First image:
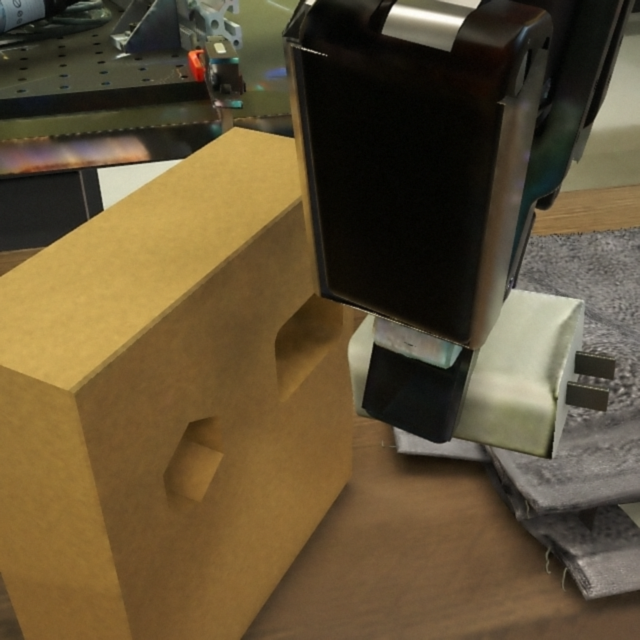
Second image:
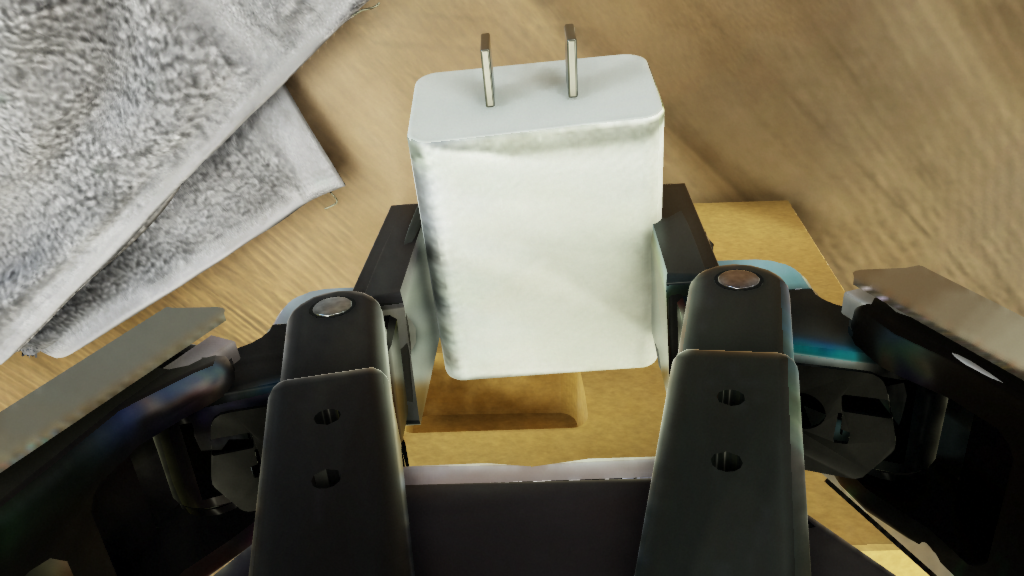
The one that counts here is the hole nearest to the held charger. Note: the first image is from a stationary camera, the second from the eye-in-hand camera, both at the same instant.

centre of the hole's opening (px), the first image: (311, 334)
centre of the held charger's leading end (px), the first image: (374, 342)
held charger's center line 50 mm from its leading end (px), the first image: (577, 378)
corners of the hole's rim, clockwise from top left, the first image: (343, 263), (342, 335), (278, 411), (274, 334)
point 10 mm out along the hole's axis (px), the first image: (343, 344)
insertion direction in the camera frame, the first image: [-0.88, -0.26, 0.39]
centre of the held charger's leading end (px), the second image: (548, 333)
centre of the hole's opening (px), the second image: (492, 388)
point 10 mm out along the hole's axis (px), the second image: (490, 352)
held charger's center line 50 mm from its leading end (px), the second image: (528, 83)
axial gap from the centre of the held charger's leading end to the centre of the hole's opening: 24.7 mm
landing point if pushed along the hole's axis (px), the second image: (549, 430)
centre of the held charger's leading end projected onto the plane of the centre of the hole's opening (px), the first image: (289, 317)
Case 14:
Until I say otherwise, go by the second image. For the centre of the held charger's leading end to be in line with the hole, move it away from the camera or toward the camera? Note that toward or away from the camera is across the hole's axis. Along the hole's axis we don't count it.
away
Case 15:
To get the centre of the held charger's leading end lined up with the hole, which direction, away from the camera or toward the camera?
away
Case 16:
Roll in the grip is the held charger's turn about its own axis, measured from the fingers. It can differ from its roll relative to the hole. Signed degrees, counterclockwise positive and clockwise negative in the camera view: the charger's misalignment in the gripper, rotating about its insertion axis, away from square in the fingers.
2°
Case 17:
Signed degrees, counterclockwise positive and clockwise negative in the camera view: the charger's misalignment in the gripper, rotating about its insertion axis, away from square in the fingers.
2°
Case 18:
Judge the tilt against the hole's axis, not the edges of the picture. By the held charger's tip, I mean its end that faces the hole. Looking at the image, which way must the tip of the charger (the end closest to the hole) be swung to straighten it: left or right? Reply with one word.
left
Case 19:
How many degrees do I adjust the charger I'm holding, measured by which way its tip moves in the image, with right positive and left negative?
-4°
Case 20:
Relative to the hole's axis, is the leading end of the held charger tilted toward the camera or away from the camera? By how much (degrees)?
away, 5 deg
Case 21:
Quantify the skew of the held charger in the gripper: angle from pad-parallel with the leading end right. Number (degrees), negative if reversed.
1
